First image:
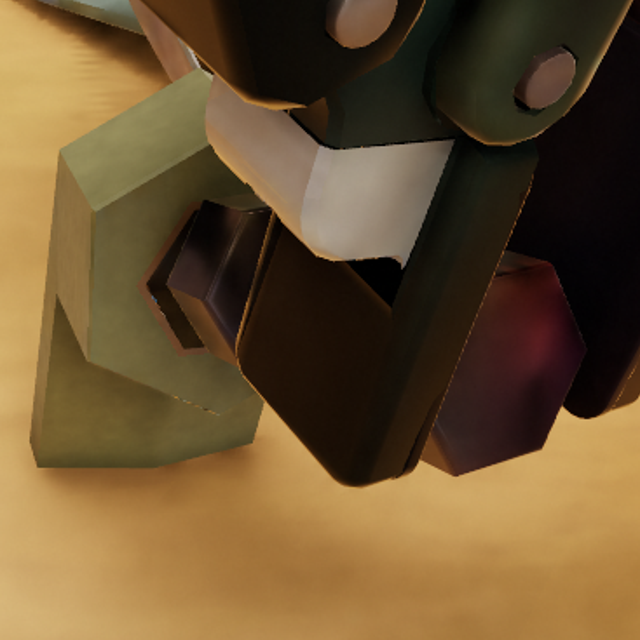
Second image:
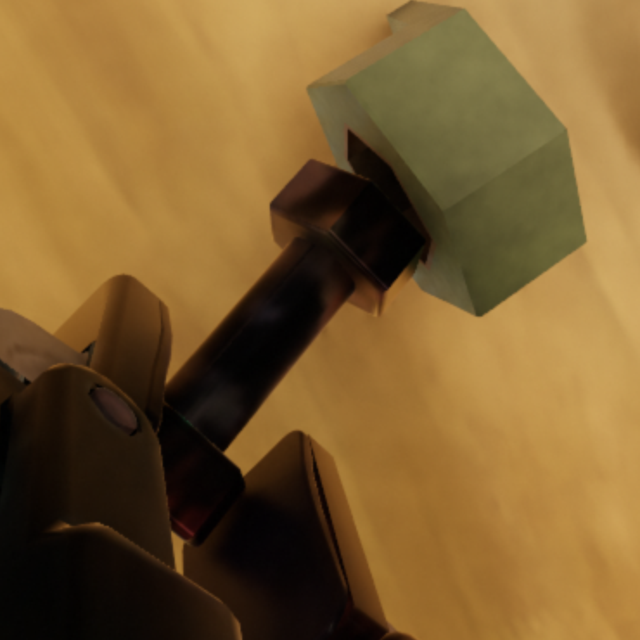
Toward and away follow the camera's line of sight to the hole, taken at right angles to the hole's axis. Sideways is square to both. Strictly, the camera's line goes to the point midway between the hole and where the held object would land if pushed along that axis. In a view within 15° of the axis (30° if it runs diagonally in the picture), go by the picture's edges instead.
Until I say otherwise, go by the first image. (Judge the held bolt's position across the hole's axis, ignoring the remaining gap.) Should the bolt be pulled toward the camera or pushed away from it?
pushed

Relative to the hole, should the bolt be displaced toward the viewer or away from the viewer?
Away from the viewer

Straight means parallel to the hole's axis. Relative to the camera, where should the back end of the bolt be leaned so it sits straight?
Away from the camera

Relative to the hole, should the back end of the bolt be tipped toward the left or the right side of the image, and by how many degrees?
Toward the left side, 18 degrees

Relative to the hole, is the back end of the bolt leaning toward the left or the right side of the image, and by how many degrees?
Toward the right side, 18 degrees

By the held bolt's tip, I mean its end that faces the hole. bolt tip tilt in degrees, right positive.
-18
